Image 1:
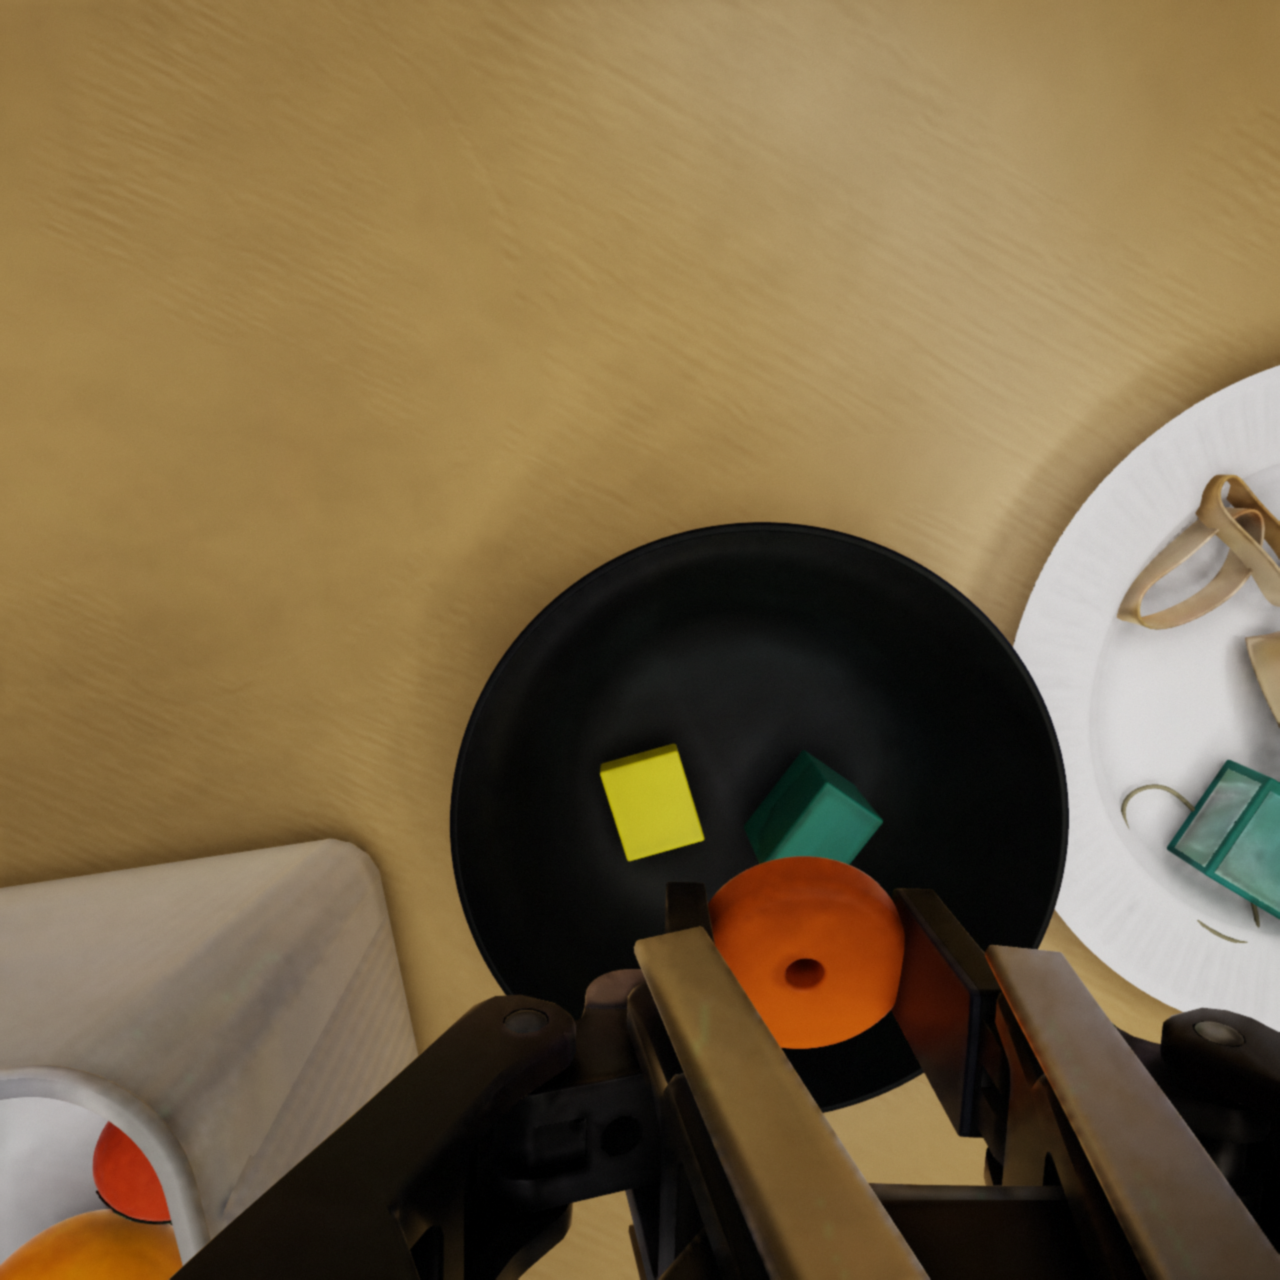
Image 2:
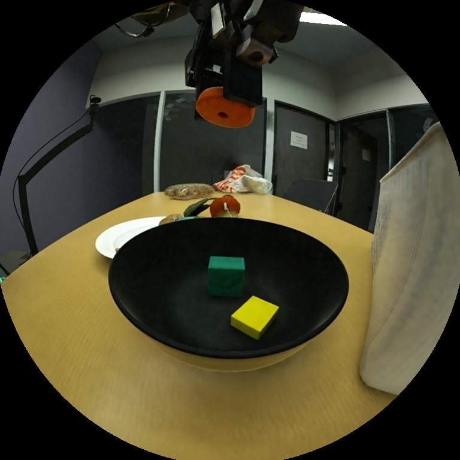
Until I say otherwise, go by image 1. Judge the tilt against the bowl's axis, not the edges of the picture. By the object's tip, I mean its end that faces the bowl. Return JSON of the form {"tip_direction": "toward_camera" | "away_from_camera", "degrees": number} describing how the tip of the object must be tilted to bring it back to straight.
{"tip_direction": "away_from_camera", "degrees": 16}
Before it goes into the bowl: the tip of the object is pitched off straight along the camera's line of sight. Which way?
Toward the lens
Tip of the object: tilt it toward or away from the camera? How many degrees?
Away, 16°
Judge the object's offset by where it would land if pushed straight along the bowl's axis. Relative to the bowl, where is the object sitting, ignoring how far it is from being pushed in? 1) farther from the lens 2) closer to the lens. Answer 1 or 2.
2
